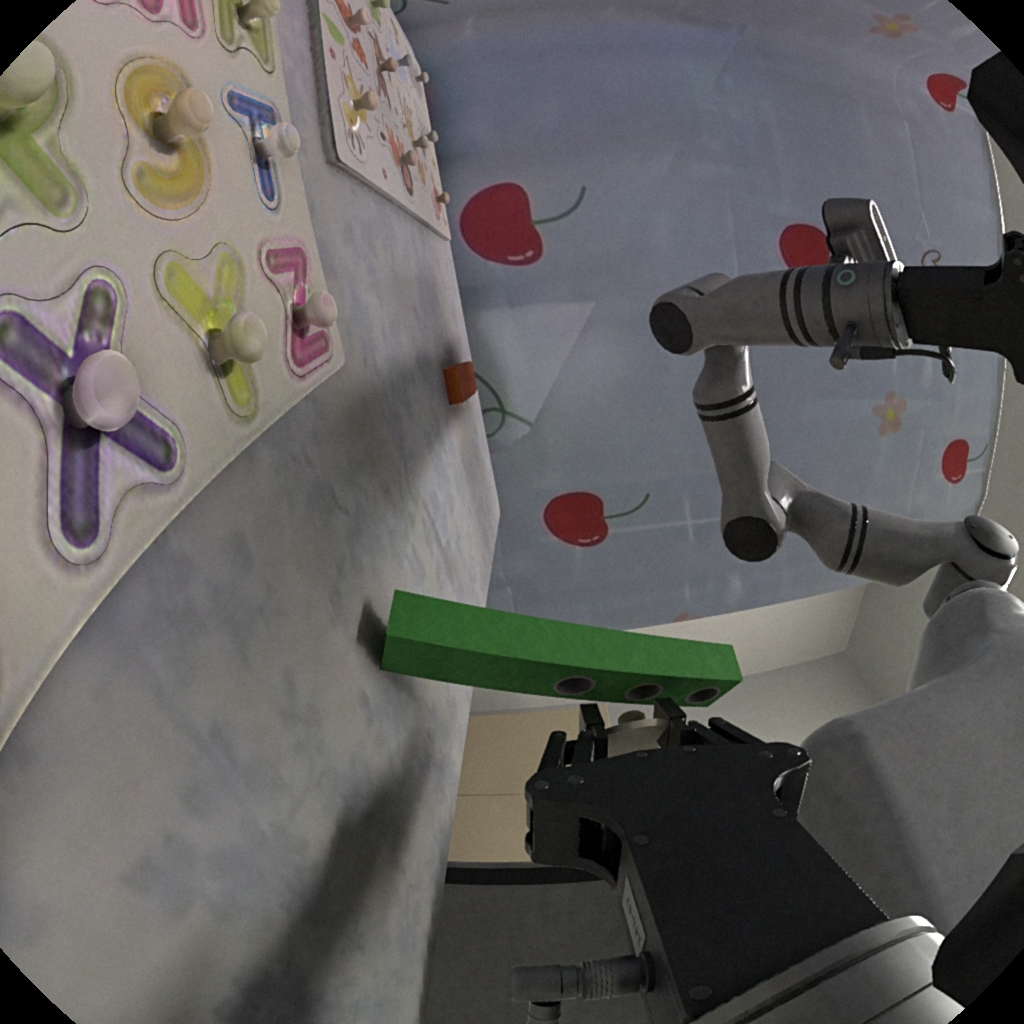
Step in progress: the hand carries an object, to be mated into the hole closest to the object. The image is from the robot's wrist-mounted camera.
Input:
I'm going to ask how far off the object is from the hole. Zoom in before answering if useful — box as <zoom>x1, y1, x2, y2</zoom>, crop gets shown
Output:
<zoom>570, 670, 670, 770</zoom>
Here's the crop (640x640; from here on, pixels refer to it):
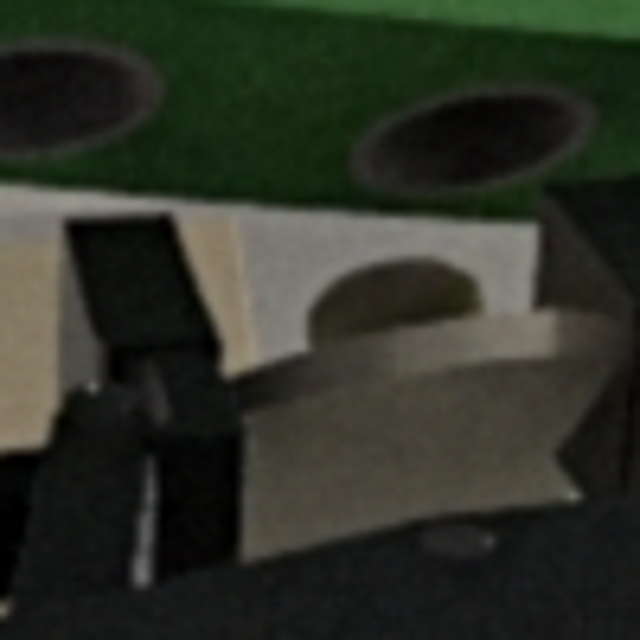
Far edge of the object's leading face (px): (394, 300)
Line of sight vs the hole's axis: 66°

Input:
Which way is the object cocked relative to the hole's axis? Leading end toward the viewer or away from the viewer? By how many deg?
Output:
0°
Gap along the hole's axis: 7.4 mm
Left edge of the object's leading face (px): (312, 287)
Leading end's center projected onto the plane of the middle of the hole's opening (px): (374, 179)
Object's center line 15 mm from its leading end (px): (418, 472)
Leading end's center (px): (388, 273)
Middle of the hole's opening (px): (472, 142)
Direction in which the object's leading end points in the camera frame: [-0.01, -0.67, 0.74]

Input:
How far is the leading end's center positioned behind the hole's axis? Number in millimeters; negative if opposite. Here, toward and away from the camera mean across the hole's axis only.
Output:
3.1

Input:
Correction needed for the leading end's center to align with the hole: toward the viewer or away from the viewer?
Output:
Toward
